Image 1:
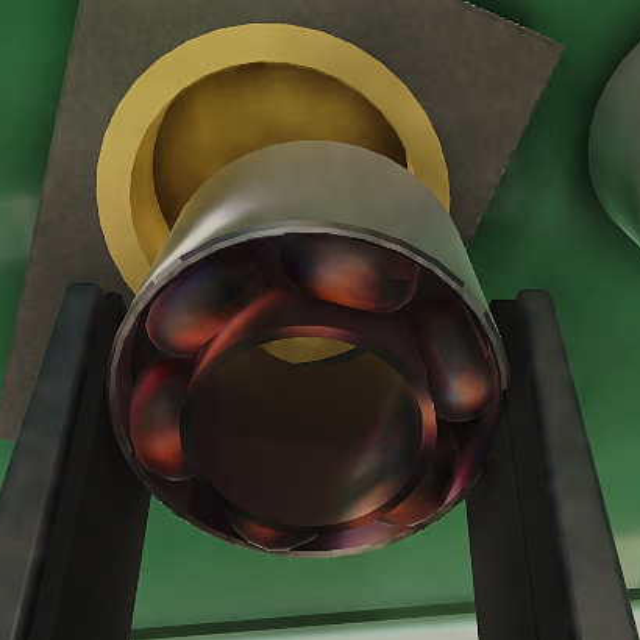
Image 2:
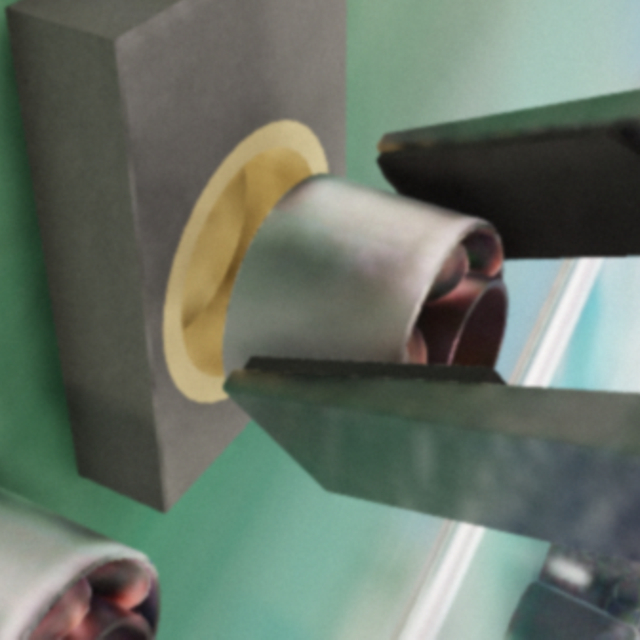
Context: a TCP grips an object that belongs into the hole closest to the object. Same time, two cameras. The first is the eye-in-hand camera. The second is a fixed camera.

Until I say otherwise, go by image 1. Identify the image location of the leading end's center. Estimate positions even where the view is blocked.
(316, 290)
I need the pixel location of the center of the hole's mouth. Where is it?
(274, 212)
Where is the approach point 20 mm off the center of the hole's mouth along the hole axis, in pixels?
(265, 259)
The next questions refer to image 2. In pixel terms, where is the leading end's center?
(292, 291)
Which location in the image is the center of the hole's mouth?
(254, 262)
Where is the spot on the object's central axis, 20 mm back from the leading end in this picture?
(389, 325)
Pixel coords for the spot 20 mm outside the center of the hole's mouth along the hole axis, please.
(343, 293)
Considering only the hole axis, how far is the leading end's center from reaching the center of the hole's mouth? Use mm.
14 mm
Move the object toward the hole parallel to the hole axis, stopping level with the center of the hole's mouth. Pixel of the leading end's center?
(226, 268)
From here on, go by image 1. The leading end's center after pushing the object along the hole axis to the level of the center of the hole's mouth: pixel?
(317, 254)
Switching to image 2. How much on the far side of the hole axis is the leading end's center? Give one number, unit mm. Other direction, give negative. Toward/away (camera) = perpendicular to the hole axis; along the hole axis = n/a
-10
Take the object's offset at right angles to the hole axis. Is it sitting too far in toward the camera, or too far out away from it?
Too far in toward the camera
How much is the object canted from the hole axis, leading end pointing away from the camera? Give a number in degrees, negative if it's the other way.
0
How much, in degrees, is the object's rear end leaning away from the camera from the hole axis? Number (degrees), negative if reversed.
0
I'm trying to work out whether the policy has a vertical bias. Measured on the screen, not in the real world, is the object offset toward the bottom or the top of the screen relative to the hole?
Bottom
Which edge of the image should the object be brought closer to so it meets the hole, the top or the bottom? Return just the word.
top
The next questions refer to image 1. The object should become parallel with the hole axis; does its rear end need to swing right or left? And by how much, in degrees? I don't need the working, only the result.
0 deg
